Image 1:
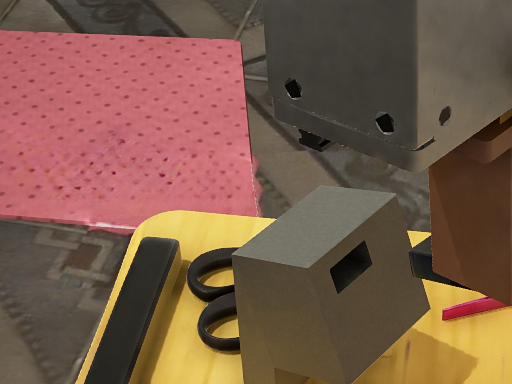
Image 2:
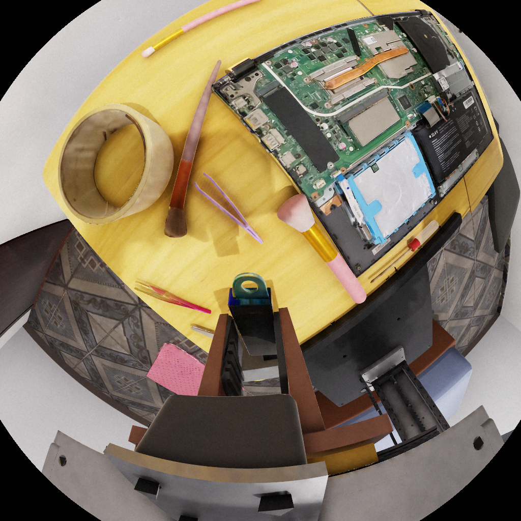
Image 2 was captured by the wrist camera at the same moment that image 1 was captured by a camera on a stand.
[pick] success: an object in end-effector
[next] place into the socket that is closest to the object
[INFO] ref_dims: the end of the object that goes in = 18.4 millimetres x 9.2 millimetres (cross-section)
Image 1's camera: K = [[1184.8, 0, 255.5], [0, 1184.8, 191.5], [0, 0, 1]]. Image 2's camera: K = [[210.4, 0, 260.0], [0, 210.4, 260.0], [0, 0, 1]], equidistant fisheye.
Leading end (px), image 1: [426, 251]
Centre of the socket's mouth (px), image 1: [351, 266]
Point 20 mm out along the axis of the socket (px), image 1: [397, 275]
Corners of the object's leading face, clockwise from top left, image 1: [407, 250], [442, 226], [445, 251], [411, 276]
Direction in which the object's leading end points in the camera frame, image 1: [-0.69, -0.14, 0.71]
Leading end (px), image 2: [264, 349]
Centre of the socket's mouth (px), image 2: [273, 353]
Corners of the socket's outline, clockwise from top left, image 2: [260, 349], [284, 345], [287, 356], [262, 361]
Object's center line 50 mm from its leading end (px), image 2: [252, 301]
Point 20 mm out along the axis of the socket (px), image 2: [272, 343]
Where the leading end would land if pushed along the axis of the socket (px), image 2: [268, 363]
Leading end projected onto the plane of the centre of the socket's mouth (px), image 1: [355, 240]
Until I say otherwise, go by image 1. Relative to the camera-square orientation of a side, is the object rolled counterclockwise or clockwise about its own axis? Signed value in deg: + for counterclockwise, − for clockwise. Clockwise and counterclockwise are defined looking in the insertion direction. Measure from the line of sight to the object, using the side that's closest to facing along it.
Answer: 33
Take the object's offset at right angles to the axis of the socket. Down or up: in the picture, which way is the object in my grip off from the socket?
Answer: up
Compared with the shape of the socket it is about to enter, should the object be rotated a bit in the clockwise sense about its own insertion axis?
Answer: No
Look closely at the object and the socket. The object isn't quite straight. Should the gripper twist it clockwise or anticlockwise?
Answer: anticlockwise
